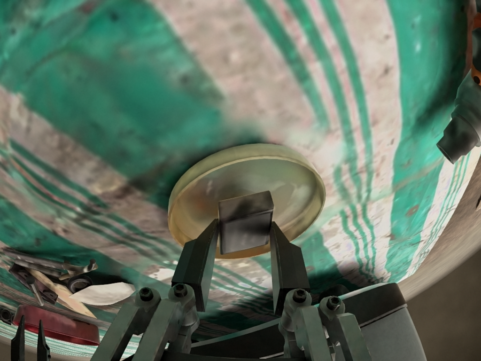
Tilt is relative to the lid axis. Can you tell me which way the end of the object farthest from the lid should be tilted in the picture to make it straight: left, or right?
Right

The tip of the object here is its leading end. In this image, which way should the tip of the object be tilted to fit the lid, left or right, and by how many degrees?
Left, 3 degrees

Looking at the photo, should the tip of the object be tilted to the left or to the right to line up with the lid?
To the left.

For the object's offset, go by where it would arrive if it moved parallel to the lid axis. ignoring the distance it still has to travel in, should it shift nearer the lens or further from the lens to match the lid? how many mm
further from the lens, 13 mm

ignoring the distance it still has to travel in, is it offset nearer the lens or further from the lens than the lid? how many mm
nearer the lens, 13 mm

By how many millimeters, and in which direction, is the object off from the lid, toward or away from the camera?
13 mm toward the camera

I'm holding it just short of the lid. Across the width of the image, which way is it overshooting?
To the left.
